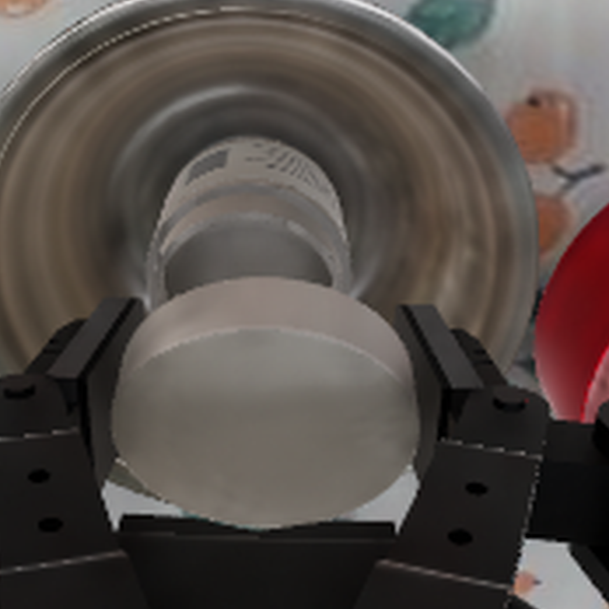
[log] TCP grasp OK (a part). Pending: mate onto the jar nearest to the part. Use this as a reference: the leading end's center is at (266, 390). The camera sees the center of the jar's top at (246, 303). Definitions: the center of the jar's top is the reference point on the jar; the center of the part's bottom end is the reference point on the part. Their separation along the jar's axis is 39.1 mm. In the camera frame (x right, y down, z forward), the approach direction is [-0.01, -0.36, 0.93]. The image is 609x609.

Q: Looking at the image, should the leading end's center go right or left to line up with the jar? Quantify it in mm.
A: Left, 4.5 mm

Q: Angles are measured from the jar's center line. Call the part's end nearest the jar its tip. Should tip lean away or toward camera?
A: away

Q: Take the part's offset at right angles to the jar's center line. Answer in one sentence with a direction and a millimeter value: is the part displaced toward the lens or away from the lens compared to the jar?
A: It is displaced 3.4 mm toward the lens.

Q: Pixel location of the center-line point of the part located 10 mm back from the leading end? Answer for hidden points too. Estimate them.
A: (264, 433)

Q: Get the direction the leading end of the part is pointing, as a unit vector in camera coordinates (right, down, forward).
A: [0.01, -0.56, 0.83]

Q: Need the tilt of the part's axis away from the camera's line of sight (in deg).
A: 46.5°

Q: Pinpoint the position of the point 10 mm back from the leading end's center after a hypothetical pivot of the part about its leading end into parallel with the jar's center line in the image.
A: (265, 423)

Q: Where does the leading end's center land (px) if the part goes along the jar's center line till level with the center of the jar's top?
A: (268, 290)

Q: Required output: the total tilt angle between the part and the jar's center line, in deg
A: 12.9°
